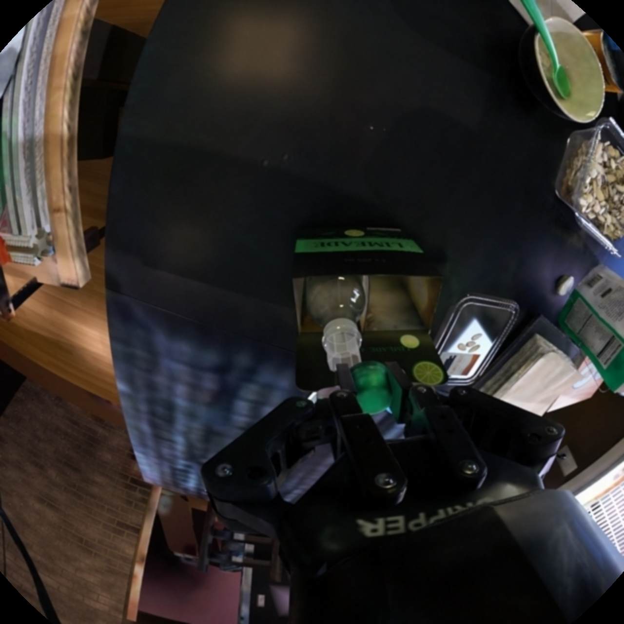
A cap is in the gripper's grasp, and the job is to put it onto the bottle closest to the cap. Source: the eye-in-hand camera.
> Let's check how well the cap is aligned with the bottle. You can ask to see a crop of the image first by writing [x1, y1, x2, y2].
[290, 310, 400, 420]
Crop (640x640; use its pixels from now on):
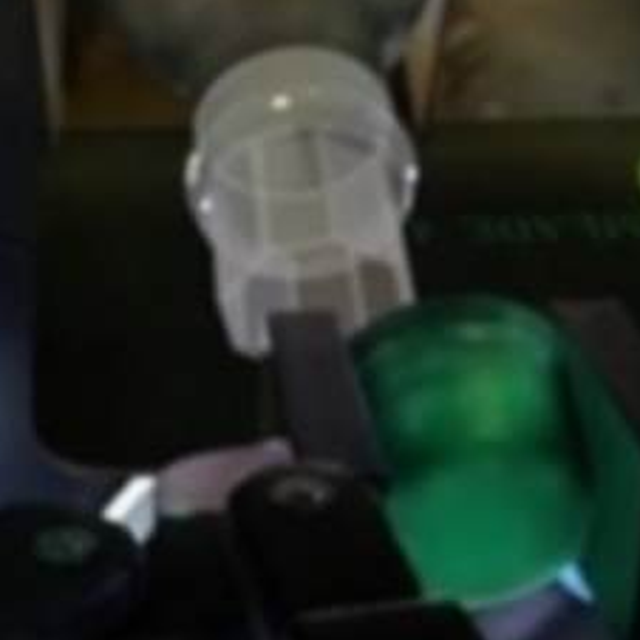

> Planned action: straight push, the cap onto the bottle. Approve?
No. Shift the cap 11 mm left and 6 mm to the near side. Then push it straight on.

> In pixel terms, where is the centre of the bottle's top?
[319, 306]

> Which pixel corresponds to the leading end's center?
[444, 379]

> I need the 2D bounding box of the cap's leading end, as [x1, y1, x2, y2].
[323, 293, 564, 457]

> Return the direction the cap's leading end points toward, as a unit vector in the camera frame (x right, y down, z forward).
[0.00, -0.57, 0.82]

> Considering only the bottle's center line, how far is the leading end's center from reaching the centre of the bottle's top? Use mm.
7 mm

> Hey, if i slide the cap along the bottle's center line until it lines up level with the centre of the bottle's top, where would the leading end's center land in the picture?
[433, 327]

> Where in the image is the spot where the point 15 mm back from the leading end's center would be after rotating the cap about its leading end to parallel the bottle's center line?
[466, 493]
